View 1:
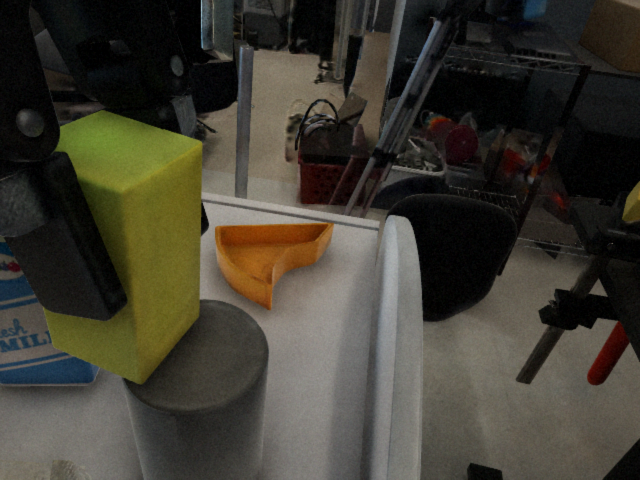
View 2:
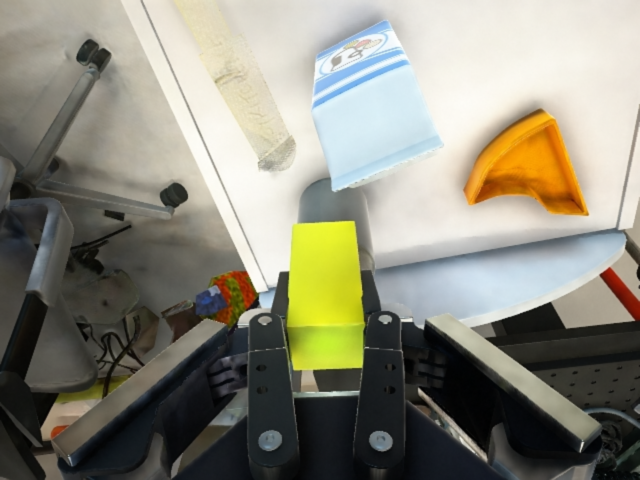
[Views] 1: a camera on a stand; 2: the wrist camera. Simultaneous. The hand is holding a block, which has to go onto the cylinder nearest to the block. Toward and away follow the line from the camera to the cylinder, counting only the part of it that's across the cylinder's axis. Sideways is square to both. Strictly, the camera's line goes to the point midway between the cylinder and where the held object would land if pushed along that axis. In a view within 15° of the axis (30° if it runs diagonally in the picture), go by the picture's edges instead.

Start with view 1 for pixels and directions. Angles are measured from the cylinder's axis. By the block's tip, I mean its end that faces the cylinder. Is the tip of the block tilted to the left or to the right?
The tip is tilted to the left.

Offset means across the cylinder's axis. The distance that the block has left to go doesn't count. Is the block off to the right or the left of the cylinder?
It's off to the left.

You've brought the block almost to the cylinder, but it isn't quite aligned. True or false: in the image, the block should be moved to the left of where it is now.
False

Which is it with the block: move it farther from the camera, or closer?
Move it closer to the camera, 9.8 mm.

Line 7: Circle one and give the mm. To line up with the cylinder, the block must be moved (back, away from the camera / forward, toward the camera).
Forward, toward the camera, 9.8 mm

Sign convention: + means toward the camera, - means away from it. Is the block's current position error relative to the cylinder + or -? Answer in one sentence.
The error is -.
